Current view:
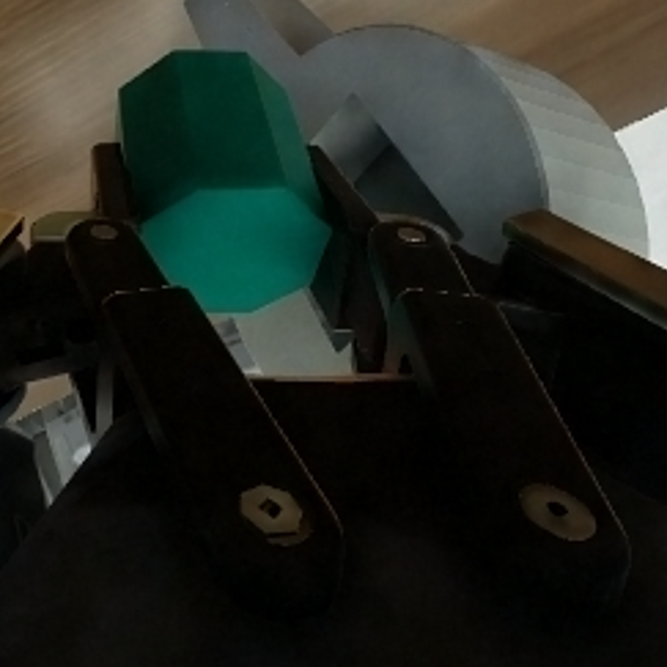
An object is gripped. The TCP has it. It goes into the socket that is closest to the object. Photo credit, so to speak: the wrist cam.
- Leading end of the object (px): (262, 221)
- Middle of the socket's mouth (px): (345, 218)
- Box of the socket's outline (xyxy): [258, 90, 464, 354]
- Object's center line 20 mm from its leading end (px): (207, 175)
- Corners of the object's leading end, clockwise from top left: (214, 174), (277, 136), (323, 280), (244, 318)
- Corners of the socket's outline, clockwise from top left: (353, 90), (464, 235), (337, 354), (258, 205)
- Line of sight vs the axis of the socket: 44°
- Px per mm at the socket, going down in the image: 4.5
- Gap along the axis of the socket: 19.7 mm
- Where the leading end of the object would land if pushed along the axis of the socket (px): (328, 232)
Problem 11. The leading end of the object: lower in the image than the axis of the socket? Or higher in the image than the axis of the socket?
Lower
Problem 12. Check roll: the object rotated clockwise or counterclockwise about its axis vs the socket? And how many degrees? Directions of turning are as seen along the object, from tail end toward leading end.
7° clockwise
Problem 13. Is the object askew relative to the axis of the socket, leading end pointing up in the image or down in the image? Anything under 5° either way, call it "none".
Down
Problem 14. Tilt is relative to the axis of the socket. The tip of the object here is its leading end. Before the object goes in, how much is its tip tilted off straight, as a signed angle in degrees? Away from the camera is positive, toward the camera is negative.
+8°
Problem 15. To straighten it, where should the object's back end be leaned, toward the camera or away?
It should be leaned away from the camera.
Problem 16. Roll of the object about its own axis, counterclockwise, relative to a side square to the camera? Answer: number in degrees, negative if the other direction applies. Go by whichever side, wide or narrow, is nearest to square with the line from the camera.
-28
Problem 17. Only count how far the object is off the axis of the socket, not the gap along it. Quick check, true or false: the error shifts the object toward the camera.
False
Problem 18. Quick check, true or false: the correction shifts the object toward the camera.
True
